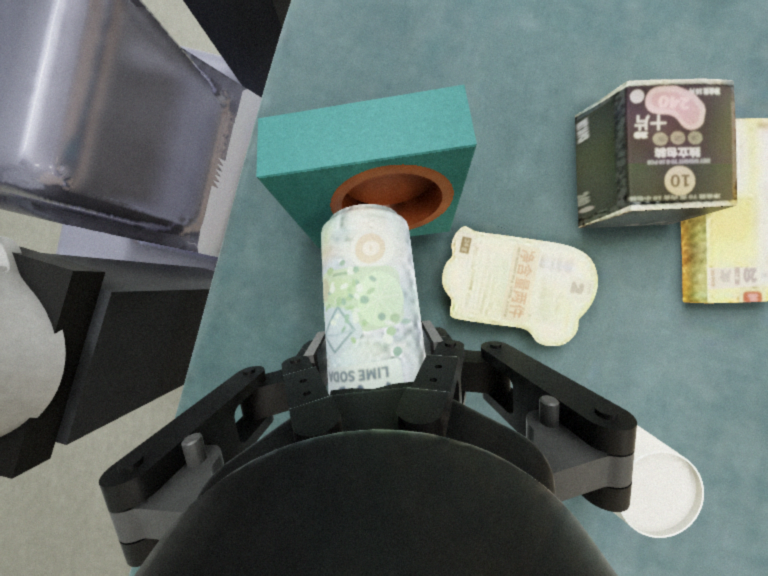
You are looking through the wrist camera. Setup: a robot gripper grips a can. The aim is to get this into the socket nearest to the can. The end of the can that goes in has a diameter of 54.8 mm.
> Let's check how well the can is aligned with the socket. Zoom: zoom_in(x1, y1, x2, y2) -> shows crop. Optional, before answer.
zoom_in(220, 110, 580, 470)
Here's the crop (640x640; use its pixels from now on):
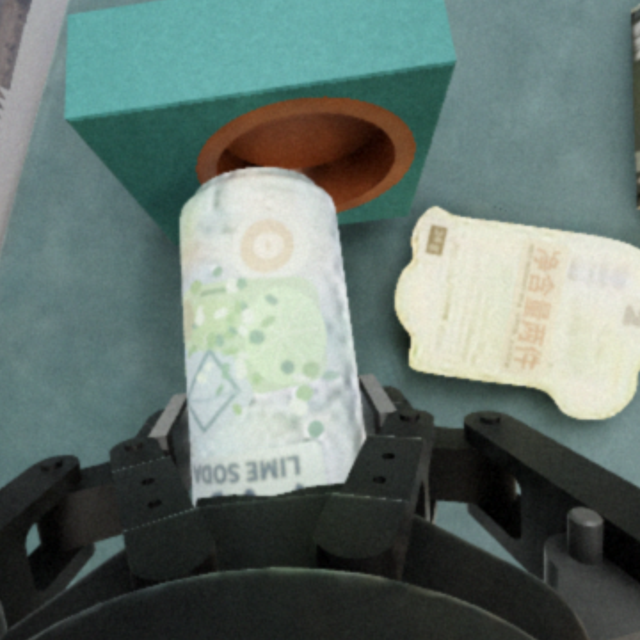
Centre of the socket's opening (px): (305, 171)
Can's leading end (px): (256, 198)
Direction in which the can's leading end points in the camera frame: [-0.10, -0.97, 0.24]
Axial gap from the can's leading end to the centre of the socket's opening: 3.7 mm
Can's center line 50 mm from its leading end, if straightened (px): (267, 334)
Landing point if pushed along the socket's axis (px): (255, 189)

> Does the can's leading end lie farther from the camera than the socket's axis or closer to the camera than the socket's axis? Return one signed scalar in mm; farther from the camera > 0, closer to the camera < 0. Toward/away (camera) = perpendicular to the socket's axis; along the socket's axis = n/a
9.1

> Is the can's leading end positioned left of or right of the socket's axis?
Left

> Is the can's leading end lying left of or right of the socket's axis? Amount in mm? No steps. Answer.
Left, 18.0 mm
